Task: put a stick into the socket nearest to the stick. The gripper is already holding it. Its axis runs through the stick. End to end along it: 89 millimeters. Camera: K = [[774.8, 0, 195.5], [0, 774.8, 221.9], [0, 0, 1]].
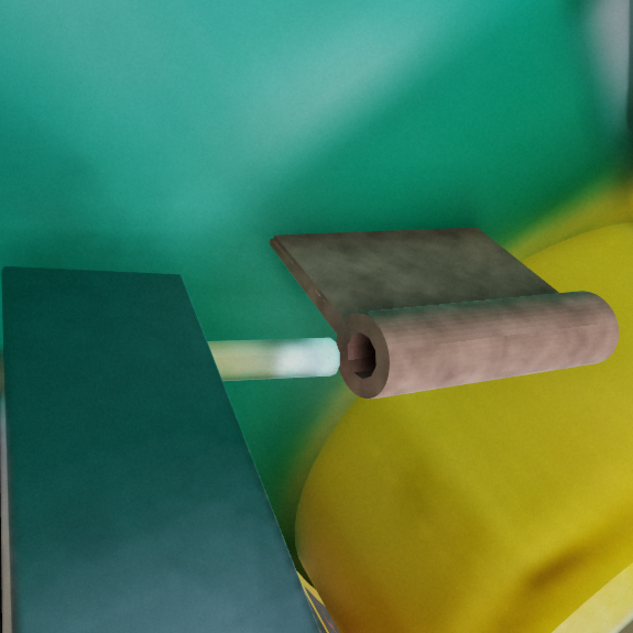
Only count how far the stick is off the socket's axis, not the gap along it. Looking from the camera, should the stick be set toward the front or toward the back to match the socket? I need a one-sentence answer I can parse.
It should be set toward the front.
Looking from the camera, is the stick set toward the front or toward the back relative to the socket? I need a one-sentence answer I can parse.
It is set toward the back.
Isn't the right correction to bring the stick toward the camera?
Yes
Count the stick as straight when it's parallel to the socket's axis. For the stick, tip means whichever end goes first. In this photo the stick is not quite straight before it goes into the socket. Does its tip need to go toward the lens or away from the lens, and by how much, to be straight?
Away from the lens, 5°
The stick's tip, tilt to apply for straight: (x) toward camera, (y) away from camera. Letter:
y
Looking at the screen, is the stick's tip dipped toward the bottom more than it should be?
Yes
